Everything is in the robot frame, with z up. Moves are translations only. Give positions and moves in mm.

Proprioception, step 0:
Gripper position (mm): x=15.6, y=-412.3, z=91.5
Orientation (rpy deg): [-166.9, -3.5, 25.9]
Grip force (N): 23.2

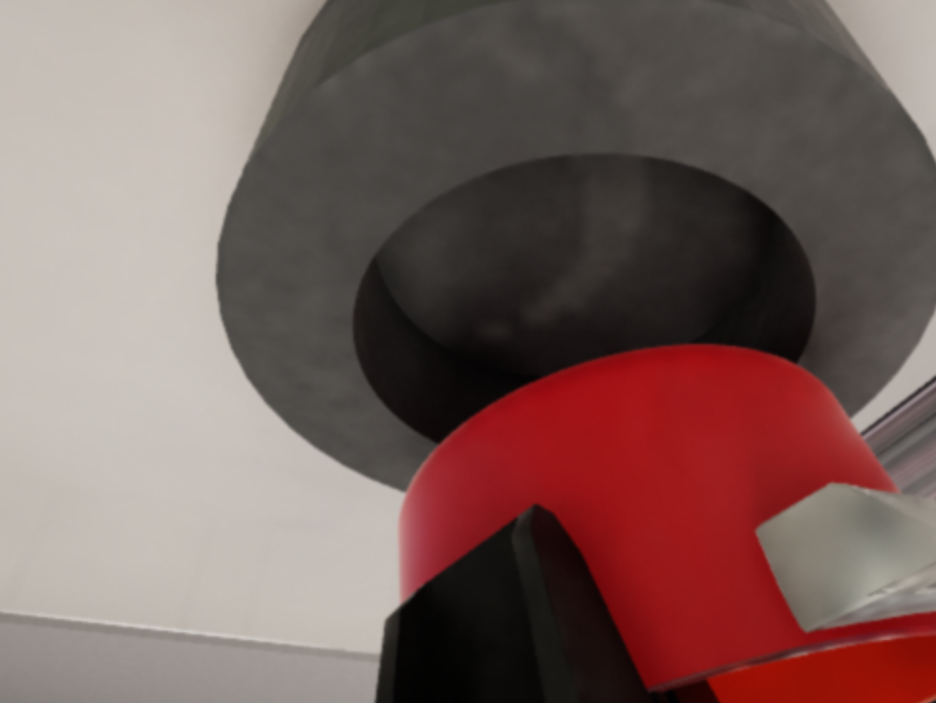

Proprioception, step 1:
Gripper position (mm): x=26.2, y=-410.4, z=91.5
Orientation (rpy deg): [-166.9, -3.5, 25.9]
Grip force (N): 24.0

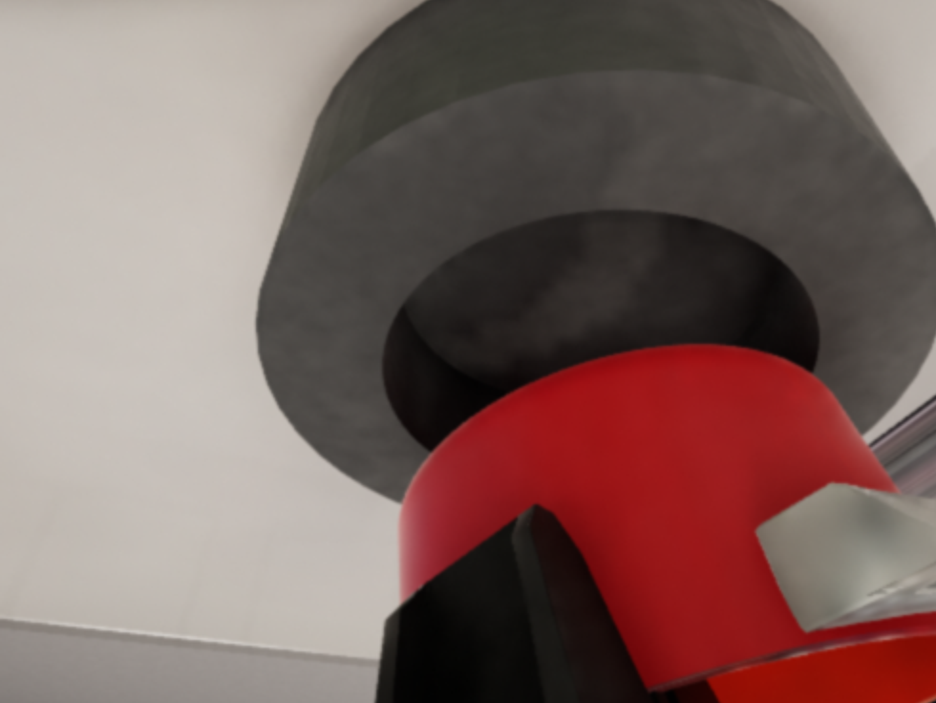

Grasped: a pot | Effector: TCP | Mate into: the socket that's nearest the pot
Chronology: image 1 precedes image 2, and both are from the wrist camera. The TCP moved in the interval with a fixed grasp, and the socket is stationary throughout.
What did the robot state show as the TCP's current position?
x=26.2, y=-410.4, z=91.5
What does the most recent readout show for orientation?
[-166.9, -3.5, 25.9]
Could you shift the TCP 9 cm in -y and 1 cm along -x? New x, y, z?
x=16.2, y=-500.4, z=91.5
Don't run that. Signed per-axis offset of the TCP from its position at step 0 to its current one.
x=10.6, y=1.9, z=0.0
